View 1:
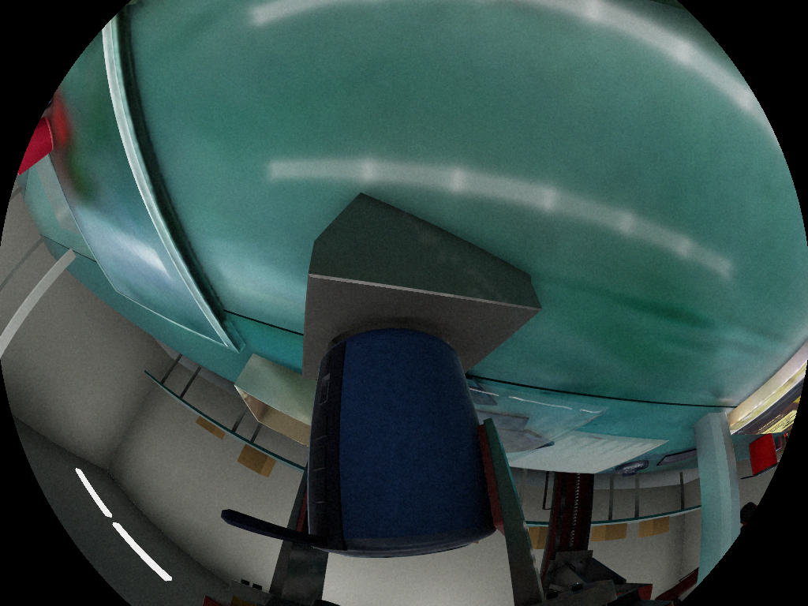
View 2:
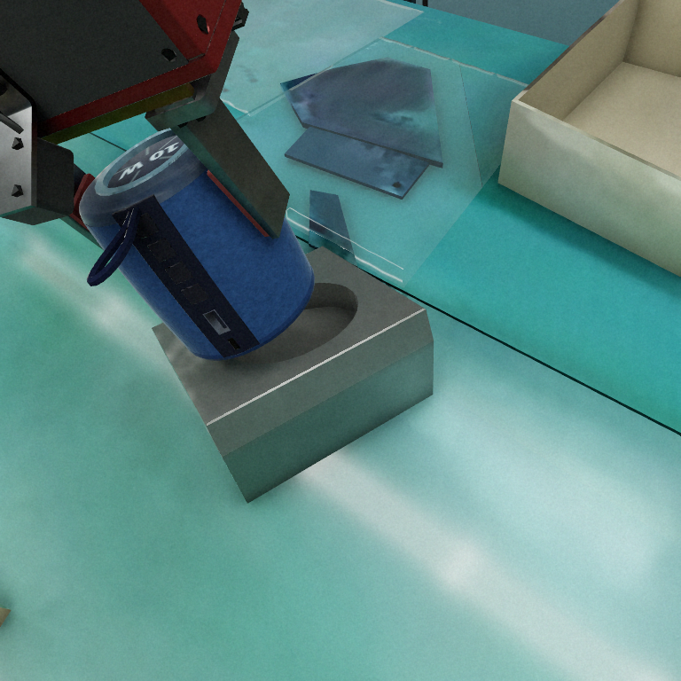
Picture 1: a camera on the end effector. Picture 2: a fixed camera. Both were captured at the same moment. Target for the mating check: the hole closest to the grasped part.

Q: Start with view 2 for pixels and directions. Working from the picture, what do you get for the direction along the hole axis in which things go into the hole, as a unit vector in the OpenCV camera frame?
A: [0.27, 0.81, 0.52]
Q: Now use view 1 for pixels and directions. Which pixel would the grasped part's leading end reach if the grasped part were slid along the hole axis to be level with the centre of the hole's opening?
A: [387, 341]
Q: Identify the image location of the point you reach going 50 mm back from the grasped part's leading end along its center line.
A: [397, 466]
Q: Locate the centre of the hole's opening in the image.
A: [388, 355]
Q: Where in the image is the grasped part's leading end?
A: [390, 373]
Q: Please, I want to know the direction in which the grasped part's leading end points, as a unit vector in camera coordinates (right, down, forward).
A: [-0.09, -0.67, 0.74]
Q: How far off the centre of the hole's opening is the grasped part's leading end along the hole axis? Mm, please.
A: 19.7 mm
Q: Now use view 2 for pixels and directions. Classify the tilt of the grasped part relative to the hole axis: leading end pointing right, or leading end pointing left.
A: right
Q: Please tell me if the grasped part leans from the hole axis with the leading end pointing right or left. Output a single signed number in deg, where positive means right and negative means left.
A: 11
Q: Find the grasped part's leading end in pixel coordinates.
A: [250, 307]
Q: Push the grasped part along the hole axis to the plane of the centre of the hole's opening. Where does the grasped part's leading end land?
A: [263, 338]
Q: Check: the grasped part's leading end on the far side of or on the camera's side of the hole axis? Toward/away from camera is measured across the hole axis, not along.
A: camera's side
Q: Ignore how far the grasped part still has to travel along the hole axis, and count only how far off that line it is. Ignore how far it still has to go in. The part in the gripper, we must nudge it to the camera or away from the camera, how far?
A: Away from the camera, 8.8 mm.
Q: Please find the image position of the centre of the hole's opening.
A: [289, 320]
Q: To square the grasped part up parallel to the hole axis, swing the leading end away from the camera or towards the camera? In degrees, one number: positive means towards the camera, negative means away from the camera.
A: 6
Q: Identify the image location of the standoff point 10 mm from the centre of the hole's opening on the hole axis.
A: [283, 304]
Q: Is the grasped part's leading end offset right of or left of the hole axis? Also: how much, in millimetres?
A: left, 16.4 mm
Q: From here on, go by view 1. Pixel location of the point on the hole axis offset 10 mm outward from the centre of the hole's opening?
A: [389, 370]
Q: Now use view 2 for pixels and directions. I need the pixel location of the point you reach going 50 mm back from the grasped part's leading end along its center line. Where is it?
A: [196, 229]
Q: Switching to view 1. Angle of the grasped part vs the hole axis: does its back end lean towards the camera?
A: yes
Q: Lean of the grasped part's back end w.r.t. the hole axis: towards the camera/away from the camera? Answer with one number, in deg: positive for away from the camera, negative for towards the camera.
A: -12
